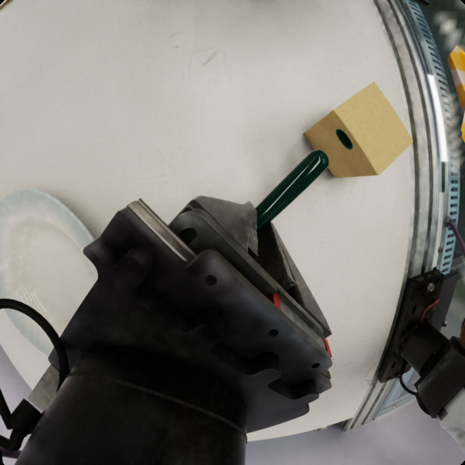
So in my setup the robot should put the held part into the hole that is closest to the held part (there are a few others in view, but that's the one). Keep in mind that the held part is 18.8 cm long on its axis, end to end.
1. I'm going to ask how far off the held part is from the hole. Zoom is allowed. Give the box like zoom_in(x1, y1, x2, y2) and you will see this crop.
zoom_in(270, 100, 390, 220)
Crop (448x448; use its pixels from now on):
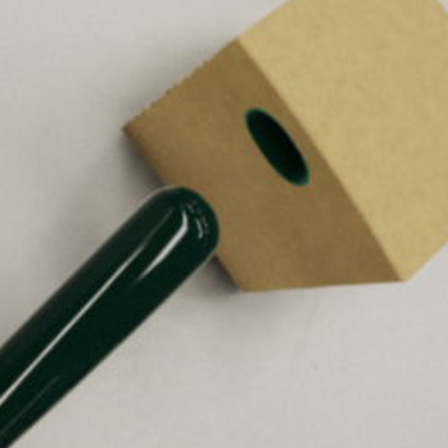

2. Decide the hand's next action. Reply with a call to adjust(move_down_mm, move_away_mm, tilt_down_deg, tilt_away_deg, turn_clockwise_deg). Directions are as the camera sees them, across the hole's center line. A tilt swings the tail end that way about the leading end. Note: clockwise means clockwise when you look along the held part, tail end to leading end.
adjust(0.3, 3.0, -5, -1, 0)

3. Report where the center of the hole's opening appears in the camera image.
(276, 147)

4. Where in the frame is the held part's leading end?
(203, 203)

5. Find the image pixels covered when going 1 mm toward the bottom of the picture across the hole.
5.7

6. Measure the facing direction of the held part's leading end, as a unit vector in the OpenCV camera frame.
[0.71, -0.69, -0.15]

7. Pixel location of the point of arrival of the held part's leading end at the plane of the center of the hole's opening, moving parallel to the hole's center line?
(282, 140)
